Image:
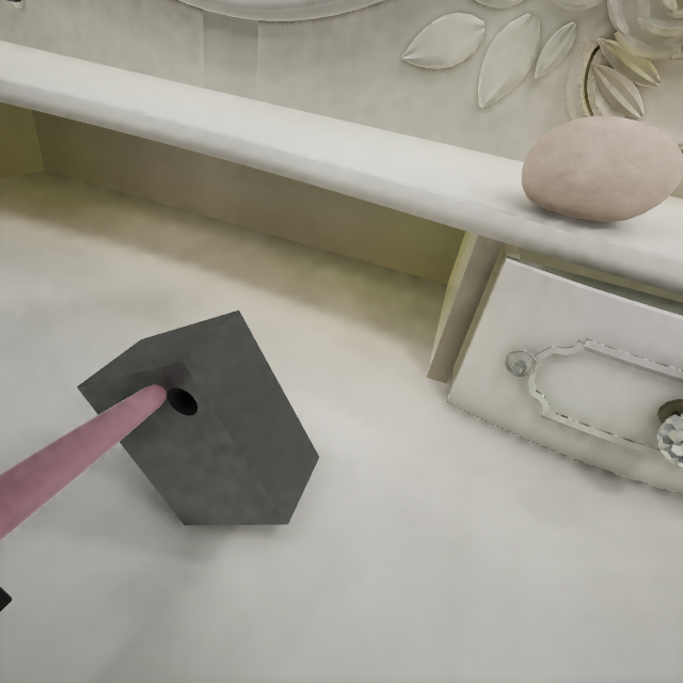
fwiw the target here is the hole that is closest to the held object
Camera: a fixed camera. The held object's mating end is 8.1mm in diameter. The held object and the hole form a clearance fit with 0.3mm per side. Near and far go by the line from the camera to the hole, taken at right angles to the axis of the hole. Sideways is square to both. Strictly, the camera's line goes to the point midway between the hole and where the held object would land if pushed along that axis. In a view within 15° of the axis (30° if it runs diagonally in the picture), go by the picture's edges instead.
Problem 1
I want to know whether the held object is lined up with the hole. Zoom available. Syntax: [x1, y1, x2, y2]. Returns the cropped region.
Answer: [10, 260, 230, 480]
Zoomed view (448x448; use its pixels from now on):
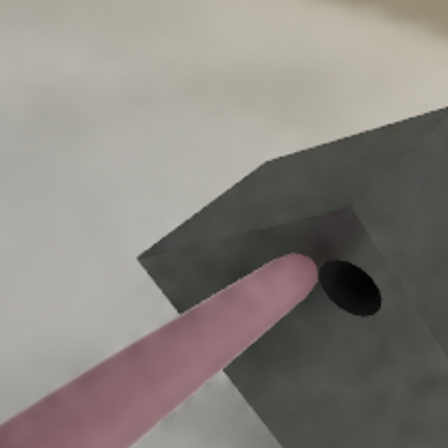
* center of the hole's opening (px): (350,288)
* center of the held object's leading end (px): (309,264)
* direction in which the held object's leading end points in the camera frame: [0.47, -0.47, 0.75]
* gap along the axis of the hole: 0.001 m
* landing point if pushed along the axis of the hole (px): (316,258)
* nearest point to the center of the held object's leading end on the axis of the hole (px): (344,294)
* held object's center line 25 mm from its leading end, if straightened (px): (147,417)
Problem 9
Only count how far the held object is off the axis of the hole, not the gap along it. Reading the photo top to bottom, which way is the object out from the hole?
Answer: Toward the top
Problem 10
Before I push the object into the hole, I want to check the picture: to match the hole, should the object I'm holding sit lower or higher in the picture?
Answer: lower
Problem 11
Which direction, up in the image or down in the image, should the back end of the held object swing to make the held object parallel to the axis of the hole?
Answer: down
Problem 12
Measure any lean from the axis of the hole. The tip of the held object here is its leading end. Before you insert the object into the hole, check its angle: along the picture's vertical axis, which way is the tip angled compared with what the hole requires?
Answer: Down
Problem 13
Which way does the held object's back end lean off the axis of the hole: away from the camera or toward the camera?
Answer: away
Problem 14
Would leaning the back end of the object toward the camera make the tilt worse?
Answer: No
